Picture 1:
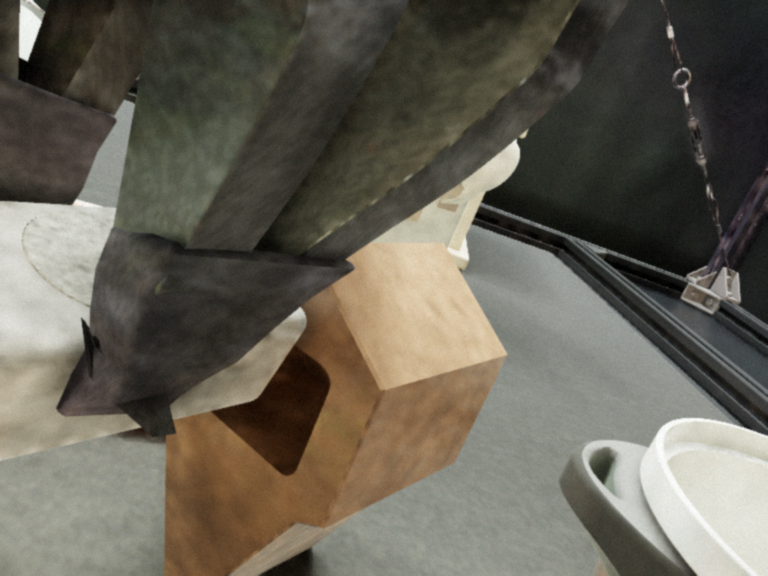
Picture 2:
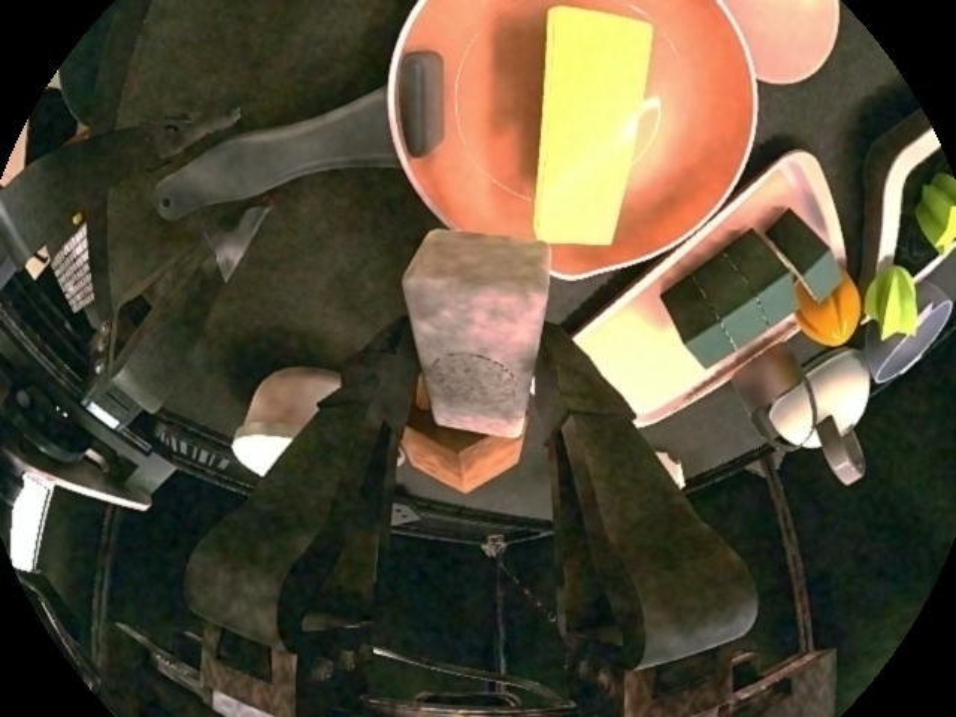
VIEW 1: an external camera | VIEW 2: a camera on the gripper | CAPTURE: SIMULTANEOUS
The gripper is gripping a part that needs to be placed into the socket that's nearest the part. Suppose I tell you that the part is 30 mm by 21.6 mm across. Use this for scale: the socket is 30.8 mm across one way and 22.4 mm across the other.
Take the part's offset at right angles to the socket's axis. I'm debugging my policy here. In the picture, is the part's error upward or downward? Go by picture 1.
Upward

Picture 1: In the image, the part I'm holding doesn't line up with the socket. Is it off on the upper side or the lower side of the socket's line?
upper

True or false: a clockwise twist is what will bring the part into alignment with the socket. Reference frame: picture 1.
False

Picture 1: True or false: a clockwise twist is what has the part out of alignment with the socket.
True

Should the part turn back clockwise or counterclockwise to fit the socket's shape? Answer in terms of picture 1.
counterclockwise
